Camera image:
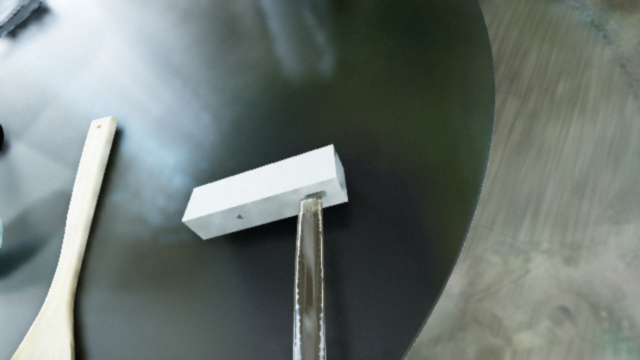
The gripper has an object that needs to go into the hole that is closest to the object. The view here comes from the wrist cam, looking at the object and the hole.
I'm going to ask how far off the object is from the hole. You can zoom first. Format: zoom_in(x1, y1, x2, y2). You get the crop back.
zoom_in(250, 170, 350, 270)
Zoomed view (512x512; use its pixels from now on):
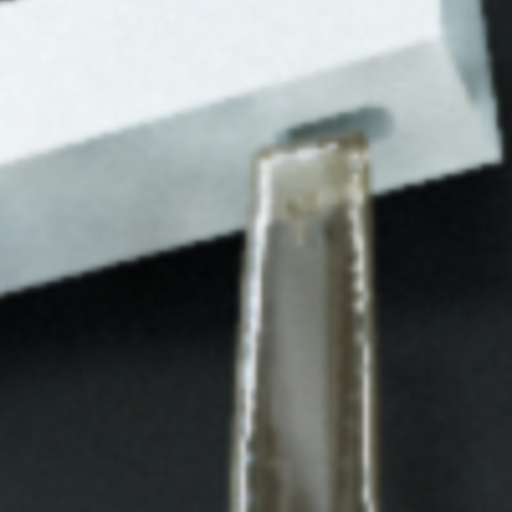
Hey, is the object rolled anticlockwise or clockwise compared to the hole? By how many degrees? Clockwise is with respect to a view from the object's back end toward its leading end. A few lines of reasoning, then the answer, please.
Across its leading end, its midline runs from [254, 158] to [367, 138]
Matched to the hole, that would run from [257, 164] to [364, 132]
So it's rolled about 8° clockwise
=> Clockwise, 8 degrees
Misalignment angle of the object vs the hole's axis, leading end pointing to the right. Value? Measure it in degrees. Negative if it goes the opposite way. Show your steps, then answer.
Leading end at [310, 148]
50 mm back along its center line: [308, 460]
If it were straight, that would be at [315, 488]
The difference has a component of 6.0 px to the left
At about 9.22 px/mm, that's 6.0 / 9.22 = 0.7 mm
Its back end leans asin(0.7 / 50) = 1° that way, so its leading end points to the right
=> 1
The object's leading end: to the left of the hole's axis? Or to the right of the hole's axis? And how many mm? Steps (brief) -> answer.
Leading end at [310, 148], hole at [335, 133]
Gap along the axis ≈ 4.7 mm
Pushed straight in, it lands at [310, 122]
Its miss has a component of 25.3 px to the left
Scale that way ≈ 7.33 px/mm
Offset = 25.3 / 7.33 = 3.5 mm
=> Left, 3.5 mm
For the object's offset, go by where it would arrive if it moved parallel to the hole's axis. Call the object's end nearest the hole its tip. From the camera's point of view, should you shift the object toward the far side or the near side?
The far side
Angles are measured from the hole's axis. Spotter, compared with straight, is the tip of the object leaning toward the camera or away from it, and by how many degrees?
Away from the camera, 6°
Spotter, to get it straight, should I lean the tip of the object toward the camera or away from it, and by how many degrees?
Toward the camera, 6°
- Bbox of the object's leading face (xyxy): [253, 126, 368, 169]
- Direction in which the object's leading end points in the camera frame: [-0.02, -0.62, 0.78]
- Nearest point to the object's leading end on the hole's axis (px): [336, 159]
